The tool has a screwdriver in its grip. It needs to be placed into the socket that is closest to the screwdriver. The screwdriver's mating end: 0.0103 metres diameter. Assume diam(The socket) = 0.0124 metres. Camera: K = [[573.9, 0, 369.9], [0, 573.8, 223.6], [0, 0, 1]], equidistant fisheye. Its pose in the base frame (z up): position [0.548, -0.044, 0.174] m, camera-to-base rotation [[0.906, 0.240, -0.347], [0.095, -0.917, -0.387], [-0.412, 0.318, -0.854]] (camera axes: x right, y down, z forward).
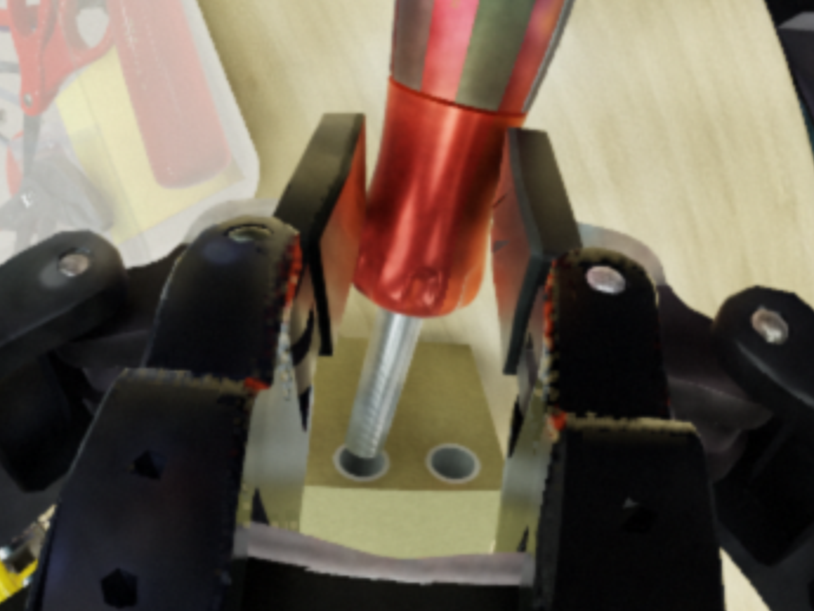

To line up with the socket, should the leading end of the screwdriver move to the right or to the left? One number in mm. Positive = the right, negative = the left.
0.0
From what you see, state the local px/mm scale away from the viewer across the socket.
2.6
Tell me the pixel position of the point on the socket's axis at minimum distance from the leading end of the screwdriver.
(364, 440)
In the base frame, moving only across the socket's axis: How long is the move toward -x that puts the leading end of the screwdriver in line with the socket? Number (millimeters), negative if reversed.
0.6
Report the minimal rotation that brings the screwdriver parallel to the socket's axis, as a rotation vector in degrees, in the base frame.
[0, 0, 6]
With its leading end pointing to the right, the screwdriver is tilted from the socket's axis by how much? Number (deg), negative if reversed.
-6
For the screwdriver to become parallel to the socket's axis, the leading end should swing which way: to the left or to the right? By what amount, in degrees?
Right, 6 degrees
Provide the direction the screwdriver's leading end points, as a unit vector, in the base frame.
[-0.11, -0.99, -0.01]
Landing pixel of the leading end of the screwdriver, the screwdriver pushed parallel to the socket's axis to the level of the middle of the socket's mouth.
(361, 464)
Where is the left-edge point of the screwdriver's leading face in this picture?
(344, 440)
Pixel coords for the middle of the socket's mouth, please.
(361, 460)
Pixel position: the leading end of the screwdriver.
(363, 444)
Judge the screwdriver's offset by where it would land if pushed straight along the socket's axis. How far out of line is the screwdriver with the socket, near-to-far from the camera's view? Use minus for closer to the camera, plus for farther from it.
-1.6 mm
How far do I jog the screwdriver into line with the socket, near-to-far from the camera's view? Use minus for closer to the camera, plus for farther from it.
+1.6 mm
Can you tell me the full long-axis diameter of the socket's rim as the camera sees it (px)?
46 px
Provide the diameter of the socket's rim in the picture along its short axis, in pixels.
32 px
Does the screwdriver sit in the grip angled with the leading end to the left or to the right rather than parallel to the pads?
Left
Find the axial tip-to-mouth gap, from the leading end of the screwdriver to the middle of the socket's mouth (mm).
7.7 mm
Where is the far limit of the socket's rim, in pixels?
(363, 444)
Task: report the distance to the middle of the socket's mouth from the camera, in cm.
15.9 cm
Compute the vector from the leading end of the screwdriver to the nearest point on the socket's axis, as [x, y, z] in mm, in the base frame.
[-0.6, 0.0, -1.6]
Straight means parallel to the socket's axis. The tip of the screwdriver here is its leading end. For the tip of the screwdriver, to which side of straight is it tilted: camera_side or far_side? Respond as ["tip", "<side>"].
["tip", "far_side"]
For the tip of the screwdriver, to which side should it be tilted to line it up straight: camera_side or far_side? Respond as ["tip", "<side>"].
["tip", "camera_side"]
